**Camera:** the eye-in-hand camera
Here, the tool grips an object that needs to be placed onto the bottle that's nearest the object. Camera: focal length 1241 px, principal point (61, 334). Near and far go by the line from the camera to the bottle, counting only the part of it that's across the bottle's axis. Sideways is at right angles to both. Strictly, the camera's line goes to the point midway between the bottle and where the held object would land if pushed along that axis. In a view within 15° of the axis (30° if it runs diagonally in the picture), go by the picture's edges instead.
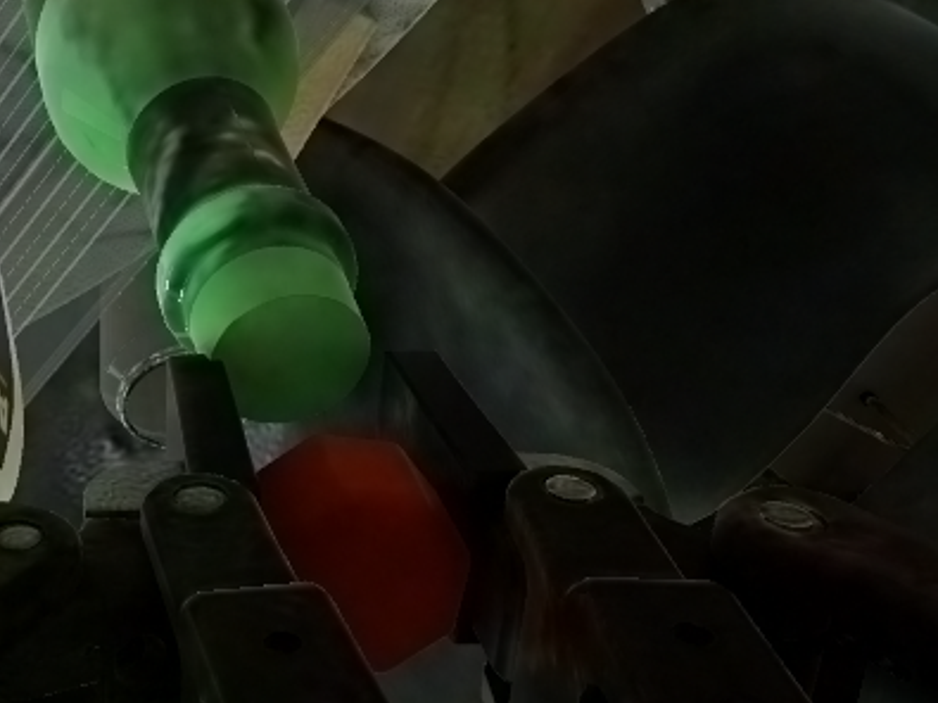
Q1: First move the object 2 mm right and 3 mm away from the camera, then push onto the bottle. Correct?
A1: No. That move goes the wrong way. Swing the object's tail end 15 degrees away from the camera, pivoting on its leading end. Shift the object 2 mm right and 3 mm towards the camera. Then push it straight on.
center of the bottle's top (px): (289, 362)
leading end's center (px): (337, 524)
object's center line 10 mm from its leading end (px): (356, 573)
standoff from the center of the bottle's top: 26 mm
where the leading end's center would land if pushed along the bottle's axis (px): (281, 385)
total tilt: 15 degrees
